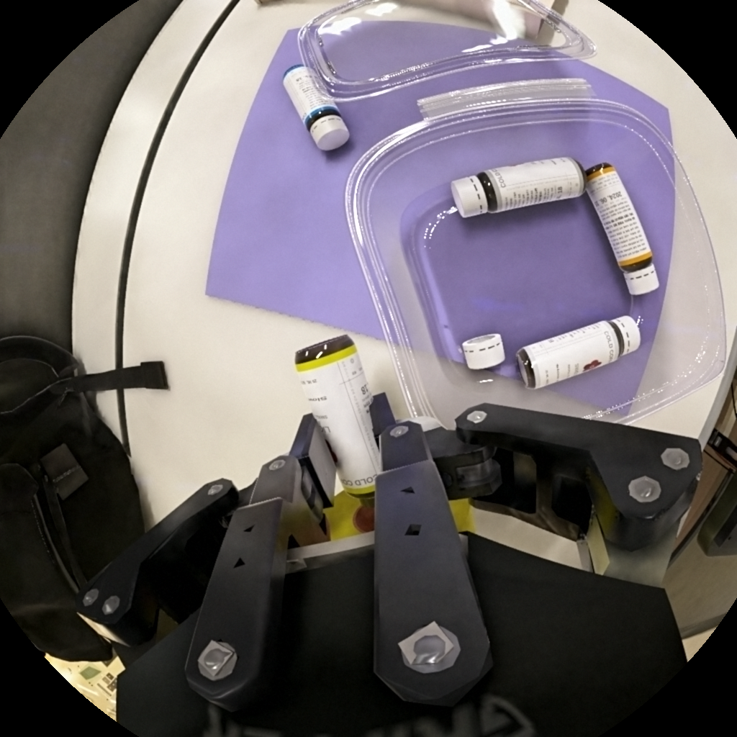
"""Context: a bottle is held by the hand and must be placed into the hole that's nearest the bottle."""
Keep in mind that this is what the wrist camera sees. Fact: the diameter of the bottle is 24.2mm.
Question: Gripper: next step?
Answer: It's lined up and straight, so slide it straight in.

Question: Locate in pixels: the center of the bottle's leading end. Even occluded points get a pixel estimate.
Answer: [376, 496]

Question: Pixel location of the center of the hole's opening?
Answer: [386, 511]

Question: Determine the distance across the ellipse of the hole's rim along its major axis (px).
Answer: 65

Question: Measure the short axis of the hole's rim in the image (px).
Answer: 37

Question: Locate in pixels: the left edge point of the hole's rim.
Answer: [355, 521]

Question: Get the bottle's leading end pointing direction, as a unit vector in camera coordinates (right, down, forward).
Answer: [0.30, 0.94, 0.18]

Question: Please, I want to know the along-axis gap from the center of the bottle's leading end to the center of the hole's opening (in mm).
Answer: 10

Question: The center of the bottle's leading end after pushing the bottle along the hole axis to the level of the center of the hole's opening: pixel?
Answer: [382, 512]

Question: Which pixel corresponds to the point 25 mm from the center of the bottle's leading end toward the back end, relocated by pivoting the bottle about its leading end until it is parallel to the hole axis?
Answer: [359, 447]
